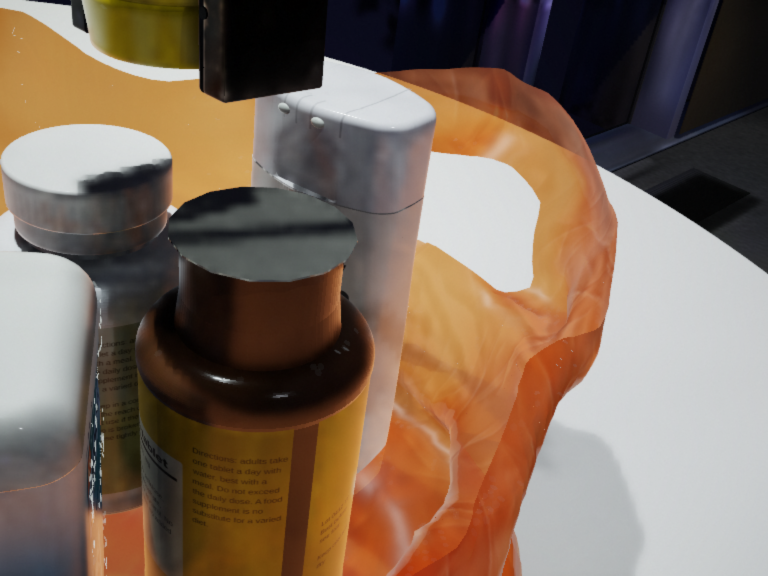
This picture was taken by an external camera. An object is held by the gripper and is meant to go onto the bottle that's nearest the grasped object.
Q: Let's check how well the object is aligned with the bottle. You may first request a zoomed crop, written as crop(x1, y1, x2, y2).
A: crop(0, 0, 470, 470)
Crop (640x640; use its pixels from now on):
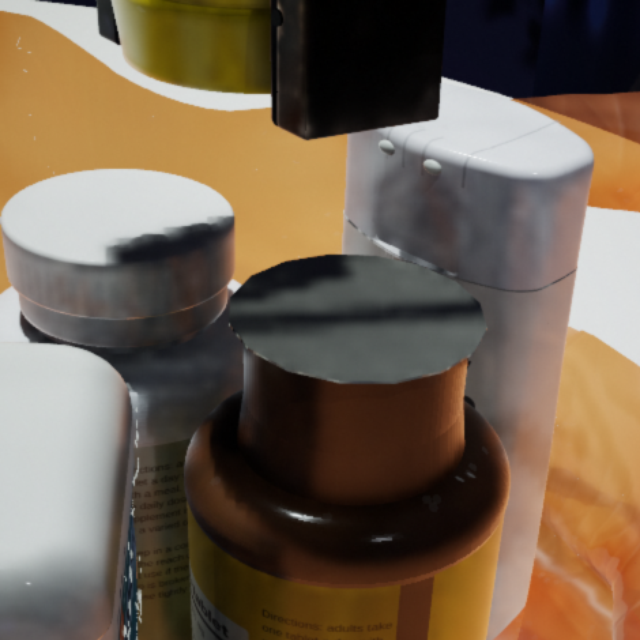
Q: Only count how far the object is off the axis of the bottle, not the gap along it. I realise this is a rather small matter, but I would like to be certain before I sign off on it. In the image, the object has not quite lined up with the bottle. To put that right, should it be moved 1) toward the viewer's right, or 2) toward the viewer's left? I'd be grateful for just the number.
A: 1
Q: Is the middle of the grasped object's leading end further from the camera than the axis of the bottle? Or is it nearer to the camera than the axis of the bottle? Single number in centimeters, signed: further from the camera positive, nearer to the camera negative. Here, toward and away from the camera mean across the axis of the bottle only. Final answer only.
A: +1.45
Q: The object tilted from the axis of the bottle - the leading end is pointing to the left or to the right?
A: Right
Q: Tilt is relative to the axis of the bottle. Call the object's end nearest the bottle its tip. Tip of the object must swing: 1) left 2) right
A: 1
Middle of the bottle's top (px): [359, 312]
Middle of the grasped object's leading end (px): [273, 44]
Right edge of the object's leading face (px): [419, 43]
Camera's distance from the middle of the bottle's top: 17.3 cm
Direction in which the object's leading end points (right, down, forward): [-0.03, 0.83, 0.55]
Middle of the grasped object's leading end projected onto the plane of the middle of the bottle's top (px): [272, 261]
